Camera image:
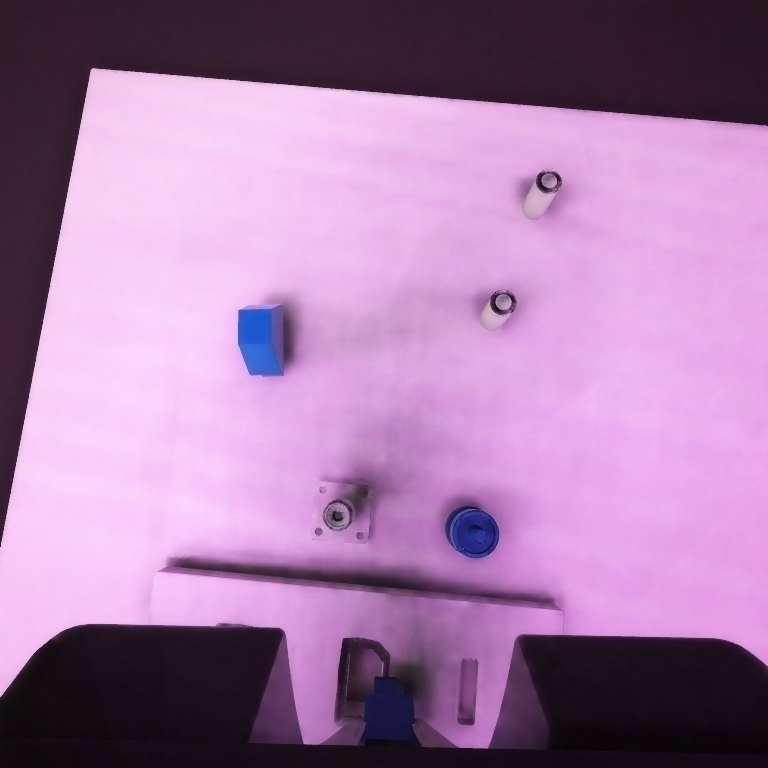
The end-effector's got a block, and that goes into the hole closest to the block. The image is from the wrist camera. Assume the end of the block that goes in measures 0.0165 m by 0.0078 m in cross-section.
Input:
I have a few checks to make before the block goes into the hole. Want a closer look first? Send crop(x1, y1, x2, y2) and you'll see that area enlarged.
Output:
crop(300, 588, 480, 768)
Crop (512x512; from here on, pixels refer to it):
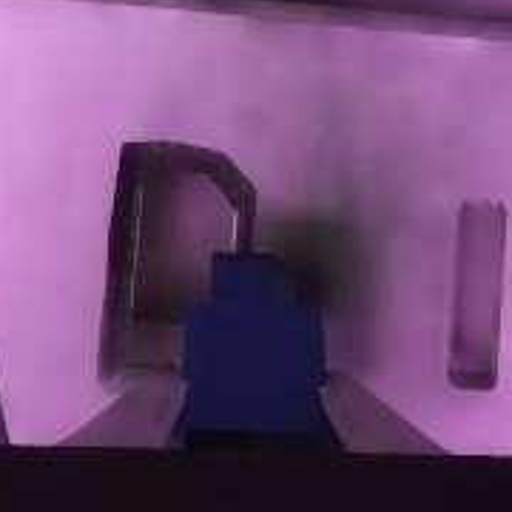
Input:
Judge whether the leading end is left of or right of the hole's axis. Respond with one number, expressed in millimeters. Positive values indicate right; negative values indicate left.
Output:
6.8
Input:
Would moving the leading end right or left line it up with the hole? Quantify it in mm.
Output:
left, 6.8 mm
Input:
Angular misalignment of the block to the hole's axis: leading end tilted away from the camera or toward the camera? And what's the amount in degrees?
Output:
toward, 14.9 degrees
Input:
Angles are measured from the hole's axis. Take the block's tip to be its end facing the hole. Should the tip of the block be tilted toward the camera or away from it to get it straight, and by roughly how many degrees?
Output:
Away from the camera, 14.9°
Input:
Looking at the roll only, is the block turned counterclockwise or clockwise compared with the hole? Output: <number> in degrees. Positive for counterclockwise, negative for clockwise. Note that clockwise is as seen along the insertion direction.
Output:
3.8
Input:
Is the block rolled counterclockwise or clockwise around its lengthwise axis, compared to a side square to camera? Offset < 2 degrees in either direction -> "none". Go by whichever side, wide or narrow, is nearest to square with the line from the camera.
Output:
none
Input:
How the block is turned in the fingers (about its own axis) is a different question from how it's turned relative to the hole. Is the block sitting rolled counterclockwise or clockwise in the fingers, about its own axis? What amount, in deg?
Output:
clockwise, 0.5 degrees
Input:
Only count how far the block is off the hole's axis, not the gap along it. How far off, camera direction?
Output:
4.2 mm too far from the camera.
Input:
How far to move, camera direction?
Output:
4.2 mm toward the camera.
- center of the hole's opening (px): [182, 270]
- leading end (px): [251, 335]
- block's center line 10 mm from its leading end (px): [251, 409]
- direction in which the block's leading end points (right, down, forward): [0.01, -0.10, 0.99]
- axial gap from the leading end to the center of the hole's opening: 3.9 mm
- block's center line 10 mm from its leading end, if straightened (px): [252, 379]
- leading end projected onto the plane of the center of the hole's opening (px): [251, 319]
